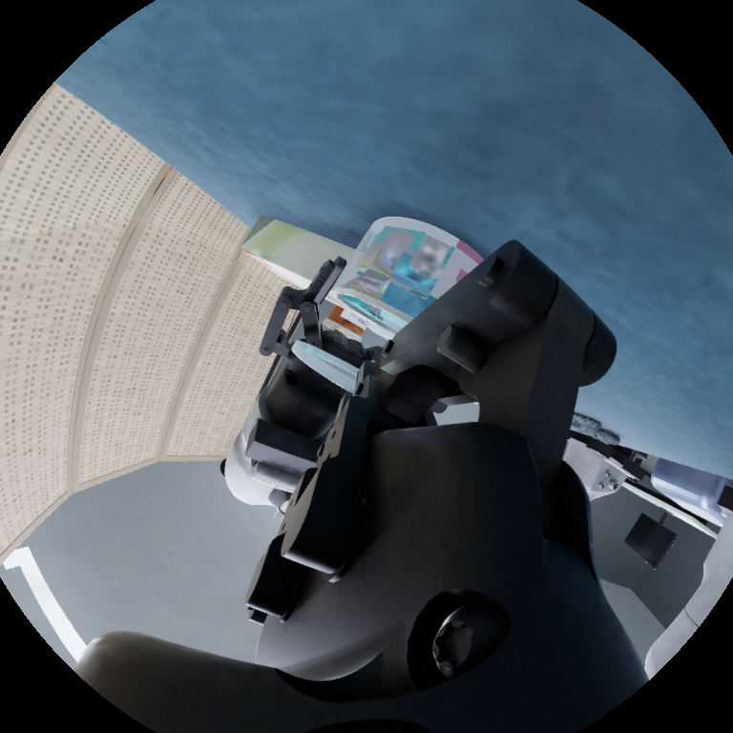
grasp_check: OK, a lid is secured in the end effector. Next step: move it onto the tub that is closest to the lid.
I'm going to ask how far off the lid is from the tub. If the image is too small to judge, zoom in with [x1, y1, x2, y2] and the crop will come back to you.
[190, 270, 470, 550]
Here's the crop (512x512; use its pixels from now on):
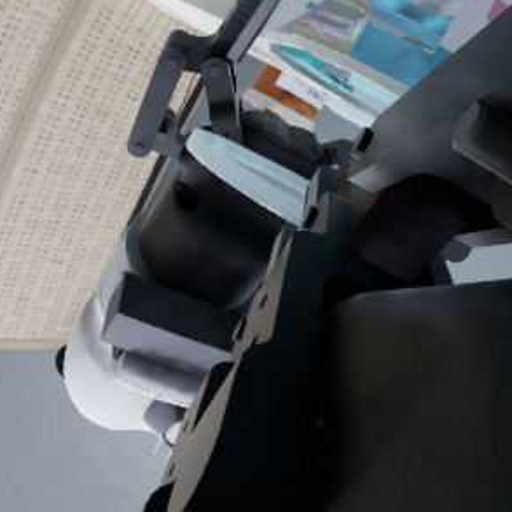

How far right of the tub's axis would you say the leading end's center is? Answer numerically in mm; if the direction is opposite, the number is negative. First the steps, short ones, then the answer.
Leading end at (324, 198), tub at (376, 105)
Gap along the axis ≈ 37.8 mm
Pushed straight on, it lands at (376, 103)
Its miss has a component of 1.6 px left
Scale that way ≈ 2.82 px/mm
Offset = 1.6 / 2.82 = 0.6 mm
=> -0.6

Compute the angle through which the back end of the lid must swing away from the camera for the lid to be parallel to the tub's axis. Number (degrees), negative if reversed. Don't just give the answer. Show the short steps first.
If it were straight, the lid would be seen about 95° from end-on
It's seen about 94° from end-on
Its back end leans 95 - 94 = 1° towards the camera, so its leading end points away from the camera
=> 1

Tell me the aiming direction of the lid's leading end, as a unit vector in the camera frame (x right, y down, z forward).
[0.48, -0.87, -0.04]

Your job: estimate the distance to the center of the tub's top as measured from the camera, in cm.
19.3 cm
